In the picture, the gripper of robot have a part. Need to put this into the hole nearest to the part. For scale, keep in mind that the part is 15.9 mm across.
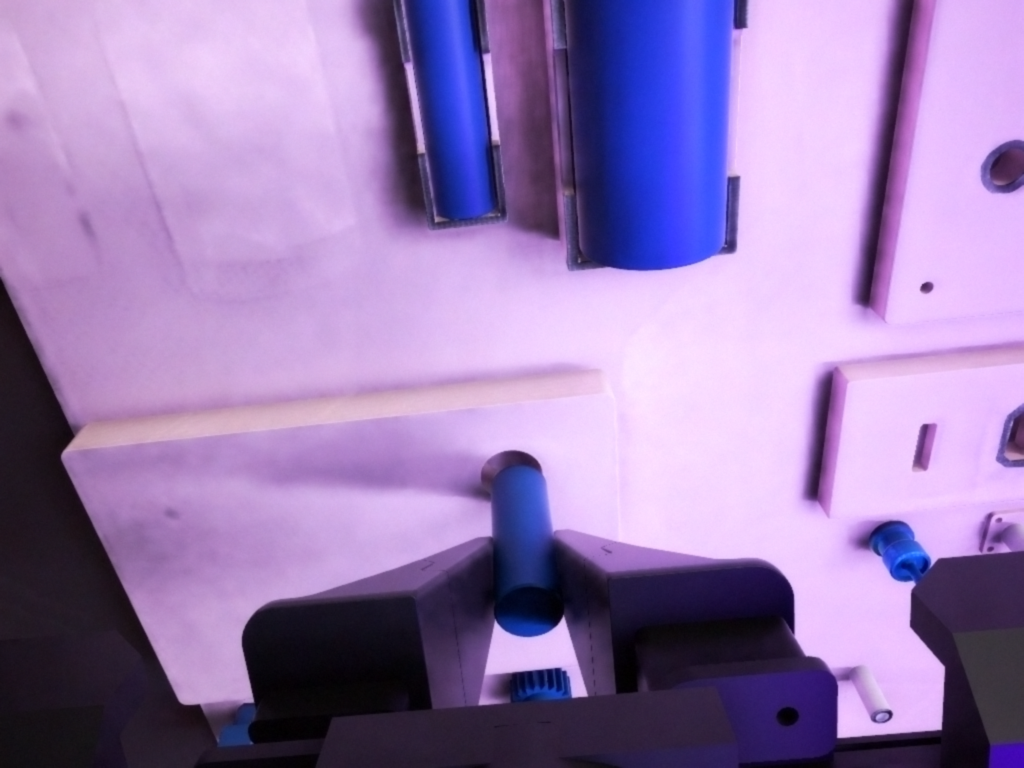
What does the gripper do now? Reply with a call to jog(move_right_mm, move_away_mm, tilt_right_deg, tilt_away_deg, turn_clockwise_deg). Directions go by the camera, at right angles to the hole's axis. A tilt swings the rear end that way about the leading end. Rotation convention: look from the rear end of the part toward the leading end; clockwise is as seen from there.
jog(-1.8, -2.8, 0, 4, 0)
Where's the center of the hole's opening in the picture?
[511, 475]
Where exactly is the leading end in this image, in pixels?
[518, 487]
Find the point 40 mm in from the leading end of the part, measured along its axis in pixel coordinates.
[526, 583]
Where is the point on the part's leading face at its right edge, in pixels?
[546, 485]
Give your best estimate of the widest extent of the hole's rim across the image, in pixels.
61 px
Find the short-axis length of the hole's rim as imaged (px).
49 px
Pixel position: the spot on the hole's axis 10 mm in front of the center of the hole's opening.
[513, 498]
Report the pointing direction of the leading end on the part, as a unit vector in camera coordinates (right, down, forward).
[-0.04, -0.45, 0.89]
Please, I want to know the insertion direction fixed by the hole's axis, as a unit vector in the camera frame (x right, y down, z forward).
[-0.04, -0.50, 0.86]
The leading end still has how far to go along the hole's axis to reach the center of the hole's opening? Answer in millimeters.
1.8 mm
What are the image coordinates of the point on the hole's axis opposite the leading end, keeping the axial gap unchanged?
[511, 479]
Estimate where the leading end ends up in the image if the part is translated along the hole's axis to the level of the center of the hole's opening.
[518, 483]
